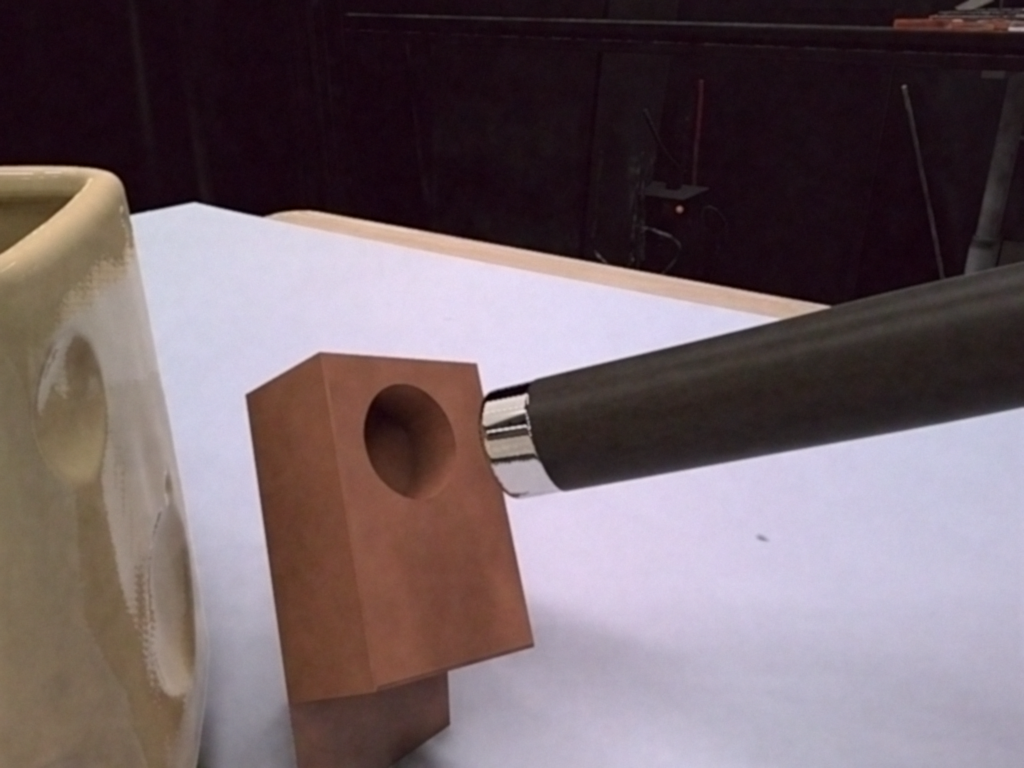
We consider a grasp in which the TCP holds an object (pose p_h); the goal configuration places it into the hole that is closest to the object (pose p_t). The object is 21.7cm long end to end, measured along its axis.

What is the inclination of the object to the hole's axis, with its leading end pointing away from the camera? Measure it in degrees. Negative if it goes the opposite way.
-19
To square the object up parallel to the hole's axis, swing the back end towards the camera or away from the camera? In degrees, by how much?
19 degrees towards
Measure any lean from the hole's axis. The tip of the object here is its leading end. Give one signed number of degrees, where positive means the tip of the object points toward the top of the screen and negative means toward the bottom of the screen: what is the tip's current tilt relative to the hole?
7
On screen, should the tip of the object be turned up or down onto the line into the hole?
down
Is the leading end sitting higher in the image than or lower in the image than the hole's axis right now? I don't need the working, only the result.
Lower
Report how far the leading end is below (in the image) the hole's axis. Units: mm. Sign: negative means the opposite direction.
6
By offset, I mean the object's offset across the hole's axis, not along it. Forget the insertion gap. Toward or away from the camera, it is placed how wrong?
Too far away from the camera
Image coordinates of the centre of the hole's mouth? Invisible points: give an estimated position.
(411, 440)
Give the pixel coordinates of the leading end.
(499, 445)
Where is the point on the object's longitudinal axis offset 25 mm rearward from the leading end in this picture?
(644, 410)
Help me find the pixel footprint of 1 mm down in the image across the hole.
5.7
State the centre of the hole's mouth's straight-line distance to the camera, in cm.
15.7 cm
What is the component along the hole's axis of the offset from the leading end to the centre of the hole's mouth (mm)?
17
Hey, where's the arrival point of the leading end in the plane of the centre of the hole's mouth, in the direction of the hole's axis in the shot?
(433, 470)
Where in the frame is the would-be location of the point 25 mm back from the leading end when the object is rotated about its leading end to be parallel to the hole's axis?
(617, 401)
